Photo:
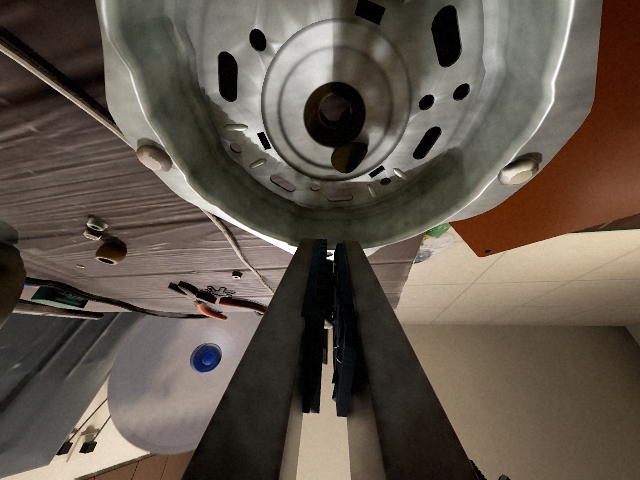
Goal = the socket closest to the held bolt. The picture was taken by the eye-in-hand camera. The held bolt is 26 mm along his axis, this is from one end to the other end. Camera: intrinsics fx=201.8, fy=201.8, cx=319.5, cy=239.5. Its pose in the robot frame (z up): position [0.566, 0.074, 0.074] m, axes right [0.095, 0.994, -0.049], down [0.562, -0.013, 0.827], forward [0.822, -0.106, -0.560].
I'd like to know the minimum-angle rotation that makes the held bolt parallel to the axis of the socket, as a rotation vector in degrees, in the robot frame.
[-1, -2, 0]
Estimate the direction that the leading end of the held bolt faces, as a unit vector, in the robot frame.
[-0.03, 0.01, -1.00]
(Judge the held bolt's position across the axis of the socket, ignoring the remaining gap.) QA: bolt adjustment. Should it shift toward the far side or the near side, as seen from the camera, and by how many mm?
Far side, 3 mm
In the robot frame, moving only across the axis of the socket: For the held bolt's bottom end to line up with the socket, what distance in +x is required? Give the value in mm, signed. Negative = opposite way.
3
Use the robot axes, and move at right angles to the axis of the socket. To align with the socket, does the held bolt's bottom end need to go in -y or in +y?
-y
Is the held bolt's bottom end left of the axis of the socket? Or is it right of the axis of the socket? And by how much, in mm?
right, 1 mm
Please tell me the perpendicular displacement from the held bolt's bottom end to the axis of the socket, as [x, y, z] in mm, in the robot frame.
[2.9, -0.7, 0.0]
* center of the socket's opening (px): (327, 254)
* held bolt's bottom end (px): (328, 260)
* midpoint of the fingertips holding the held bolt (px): (328, 270)
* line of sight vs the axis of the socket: 60 degrees
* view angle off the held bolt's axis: 64 degrees
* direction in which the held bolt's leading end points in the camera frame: [0.06, -0.85, 0.53]
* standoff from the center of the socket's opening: 5 mm
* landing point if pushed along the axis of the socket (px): (328, 250)
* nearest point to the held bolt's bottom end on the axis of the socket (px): (327, 263)
